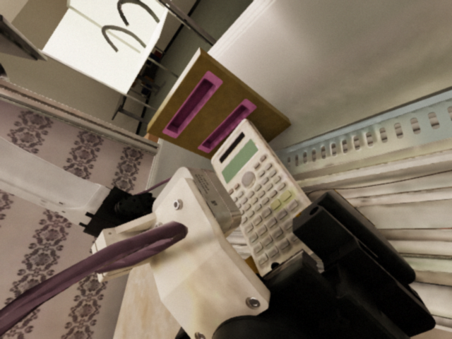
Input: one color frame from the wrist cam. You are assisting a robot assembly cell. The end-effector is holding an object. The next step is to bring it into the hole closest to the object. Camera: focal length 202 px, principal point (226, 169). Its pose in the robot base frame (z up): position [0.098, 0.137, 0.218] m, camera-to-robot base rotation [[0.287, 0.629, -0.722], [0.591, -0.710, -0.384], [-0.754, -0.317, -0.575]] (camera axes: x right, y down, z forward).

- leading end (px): (229, 140)
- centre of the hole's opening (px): (224, 129)
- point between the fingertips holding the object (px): (285, 238)
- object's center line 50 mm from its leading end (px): (242, 164)
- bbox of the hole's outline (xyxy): [201, 104, 251, 149]
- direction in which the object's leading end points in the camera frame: [-0.33, -0.68, 0.65]
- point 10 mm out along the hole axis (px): (225, 134)
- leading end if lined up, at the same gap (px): (225, 134)
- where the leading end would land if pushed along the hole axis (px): (228, 136)
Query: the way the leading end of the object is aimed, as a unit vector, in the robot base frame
[-1.00, 0.04, 0.09]
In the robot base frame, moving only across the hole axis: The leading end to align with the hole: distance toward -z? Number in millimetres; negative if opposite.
-12.6
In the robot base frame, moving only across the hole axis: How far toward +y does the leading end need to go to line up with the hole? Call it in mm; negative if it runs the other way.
+6.6
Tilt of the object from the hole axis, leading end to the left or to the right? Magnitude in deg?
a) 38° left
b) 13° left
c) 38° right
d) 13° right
b
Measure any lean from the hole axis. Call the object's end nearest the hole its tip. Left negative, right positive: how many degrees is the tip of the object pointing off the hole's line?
-13°
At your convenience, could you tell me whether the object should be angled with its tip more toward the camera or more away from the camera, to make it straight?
Toward
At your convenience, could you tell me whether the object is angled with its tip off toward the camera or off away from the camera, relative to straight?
Away
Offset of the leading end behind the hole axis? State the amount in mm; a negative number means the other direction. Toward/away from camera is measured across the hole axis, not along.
+13.9
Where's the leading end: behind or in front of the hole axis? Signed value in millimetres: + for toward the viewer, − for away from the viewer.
-13.9
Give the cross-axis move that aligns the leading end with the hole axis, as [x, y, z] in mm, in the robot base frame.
[1.8, 6.6, 12.6]
